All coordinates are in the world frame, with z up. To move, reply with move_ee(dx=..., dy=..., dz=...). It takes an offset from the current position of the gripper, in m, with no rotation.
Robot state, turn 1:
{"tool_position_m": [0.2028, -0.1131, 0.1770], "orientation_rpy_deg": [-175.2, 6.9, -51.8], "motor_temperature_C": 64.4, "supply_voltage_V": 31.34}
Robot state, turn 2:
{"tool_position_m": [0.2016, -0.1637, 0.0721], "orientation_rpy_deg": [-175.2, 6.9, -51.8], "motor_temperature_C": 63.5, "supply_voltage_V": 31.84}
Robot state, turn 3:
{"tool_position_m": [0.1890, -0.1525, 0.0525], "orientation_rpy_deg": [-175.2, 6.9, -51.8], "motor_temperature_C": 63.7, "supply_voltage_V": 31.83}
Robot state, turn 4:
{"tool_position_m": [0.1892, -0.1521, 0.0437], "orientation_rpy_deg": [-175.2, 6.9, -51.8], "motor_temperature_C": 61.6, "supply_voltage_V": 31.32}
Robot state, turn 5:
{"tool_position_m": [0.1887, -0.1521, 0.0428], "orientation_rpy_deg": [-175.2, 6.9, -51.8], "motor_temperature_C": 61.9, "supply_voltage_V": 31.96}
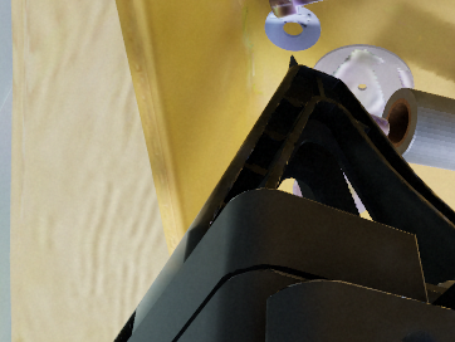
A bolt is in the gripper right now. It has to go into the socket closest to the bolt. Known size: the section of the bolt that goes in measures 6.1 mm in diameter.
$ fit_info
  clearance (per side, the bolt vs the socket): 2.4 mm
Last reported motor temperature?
61.9 C

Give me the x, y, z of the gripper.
[0.1887, -0.1521, 0.0428]

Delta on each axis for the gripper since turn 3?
[-0.0003, 0.0004, -0.0097]
